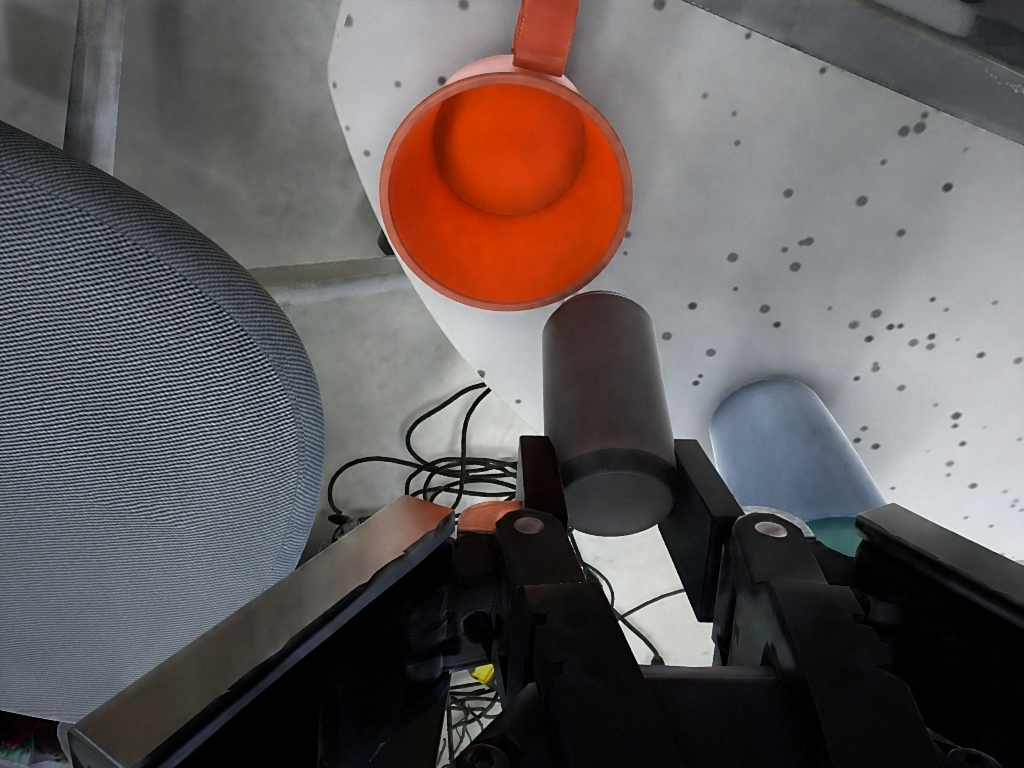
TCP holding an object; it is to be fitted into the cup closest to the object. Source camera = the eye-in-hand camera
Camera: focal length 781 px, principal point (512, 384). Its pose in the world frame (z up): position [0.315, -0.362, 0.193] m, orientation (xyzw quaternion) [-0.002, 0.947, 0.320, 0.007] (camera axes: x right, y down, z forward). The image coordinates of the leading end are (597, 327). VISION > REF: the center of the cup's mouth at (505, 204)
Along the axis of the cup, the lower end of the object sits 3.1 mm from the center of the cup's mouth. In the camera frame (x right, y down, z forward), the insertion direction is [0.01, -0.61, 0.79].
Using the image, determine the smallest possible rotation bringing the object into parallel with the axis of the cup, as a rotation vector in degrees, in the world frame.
[9, 0, 0]
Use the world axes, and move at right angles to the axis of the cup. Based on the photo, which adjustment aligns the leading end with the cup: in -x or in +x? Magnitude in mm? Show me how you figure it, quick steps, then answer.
Move right ≈ -20.1 mm, along [-1.00, -0.08, 0.00]
Move away from the camera ≈ -33.0 mm, along [-0.08, 1.00, 0.00]
x: -20.1 × -1.0 + -33.0 × -0.08 = 22.7 mm
Final answer: 22.7 mm +x
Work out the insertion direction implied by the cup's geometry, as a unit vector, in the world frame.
[0.00, 0.00, -1.00]
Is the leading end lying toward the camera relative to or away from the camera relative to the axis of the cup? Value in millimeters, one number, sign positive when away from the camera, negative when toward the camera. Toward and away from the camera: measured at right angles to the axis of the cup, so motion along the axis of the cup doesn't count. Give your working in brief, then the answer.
Leading end at (597, 327), cup at (505, 204)
Gap along the axis ≈ 3.1 mm
Pushed straight in, it lands at (596, 320)
Its miss has a component of 121.0 px away from the camera
Scale that way ≈ 3.67 px/mm
Offset = 121.0 / 3.67 = 33.0 mm
Final answer: +33.0
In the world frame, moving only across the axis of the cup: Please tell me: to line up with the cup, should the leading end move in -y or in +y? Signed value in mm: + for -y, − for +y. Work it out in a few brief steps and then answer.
Move right ≈ -20.1 mm, along [-1.00, -0.08, 0.00]
Move away from the camera ≈ -33.0 mm, along [-0.08, 1.00, 0.00]
y: -20.1 × -0.08 + -33.0 × 1.0 = -31.4 mm
Final answer: +31.4
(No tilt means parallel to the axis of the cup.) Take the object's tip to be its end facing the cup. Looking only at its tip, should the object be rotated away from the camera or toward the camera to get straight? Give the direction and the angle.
Away from the camera, 9°
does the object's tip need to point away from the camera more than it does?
yes
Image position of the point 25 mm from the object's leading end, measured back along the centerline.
(604, 400)
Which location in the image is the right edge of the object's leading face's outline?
(647, 324)
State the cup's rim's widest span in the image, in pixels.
234
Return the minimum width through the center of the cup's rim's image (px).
219
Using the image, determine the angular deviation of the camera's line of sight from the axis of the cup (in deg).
25
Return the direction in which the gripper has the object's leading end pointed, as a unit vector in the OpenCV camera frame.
[0.01, -0.72, 0.69]
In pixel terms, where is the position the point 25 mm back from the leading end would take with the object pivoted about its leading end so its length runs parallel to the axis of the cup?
(605, 388)
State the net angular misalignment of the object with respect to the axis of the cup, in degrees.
9
